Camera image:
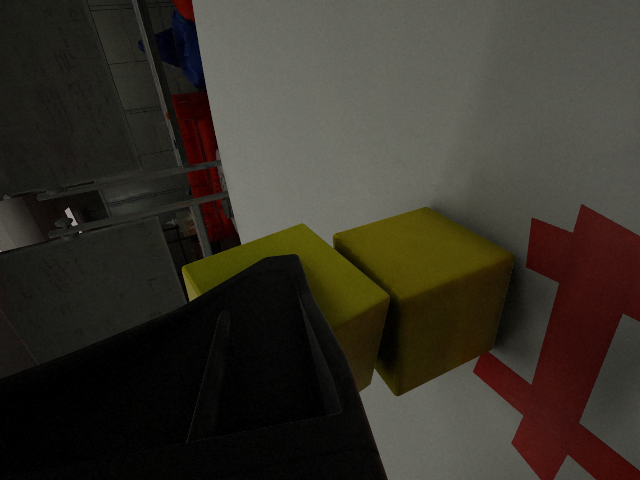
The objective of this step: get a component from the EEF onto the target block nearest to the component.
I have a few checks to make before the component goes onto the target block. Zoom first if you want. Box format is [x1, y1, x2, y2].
[160, 130, 510, 480]
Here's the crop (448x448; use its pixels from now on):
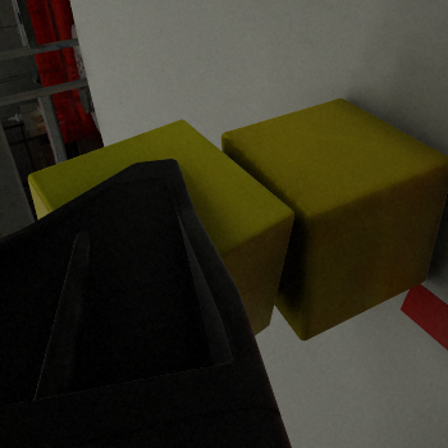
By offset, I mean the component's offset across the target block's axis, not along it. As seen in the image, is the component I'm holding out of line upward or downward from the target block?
upward
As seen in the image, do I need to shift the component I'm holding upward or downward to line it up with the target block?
downward
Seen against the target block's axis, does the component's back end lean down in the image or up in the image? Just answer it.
down
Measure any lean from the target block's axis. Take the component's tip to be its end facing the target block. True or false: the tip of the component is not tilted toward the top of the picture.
False
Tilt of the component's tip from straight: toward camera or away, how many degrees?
Away, 10°
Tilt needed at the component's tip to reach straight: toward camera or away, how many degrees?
Toward, 10°
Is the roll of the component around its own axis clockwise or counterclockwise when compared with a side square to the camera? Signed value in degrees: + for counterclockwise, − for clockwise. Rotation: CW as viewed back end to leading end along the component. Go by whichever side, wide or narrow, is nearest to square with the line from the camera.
35
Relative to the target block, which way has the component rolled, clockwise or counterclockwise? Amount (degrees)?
clockwise, 8°
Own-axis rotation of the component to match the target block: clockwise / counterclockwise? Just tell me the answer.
counterclockwise
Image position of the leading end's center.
x=227, y=220
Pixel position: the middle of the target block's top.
x=258, y=233
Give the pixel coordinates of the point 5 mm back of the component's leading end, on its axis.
x=214, y=227
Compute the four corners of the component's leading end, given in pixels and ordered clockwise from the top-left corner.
x=183, y=116, x=298, y=211, x=271, y=325, x=181, y=226
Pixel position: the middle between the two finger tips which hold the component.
x=158, y=237
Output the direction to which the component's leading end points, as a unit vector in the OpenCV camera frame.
[0.80, -0.32, 0.50]
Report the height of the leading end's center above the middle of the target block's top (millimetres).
8.3 mm
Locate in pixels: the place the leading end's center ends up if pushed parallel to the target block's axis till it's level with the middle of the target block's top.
x=250, y=211
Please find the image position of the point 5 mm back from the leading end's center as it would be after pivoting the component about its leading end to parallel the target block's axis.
x=212, y=225
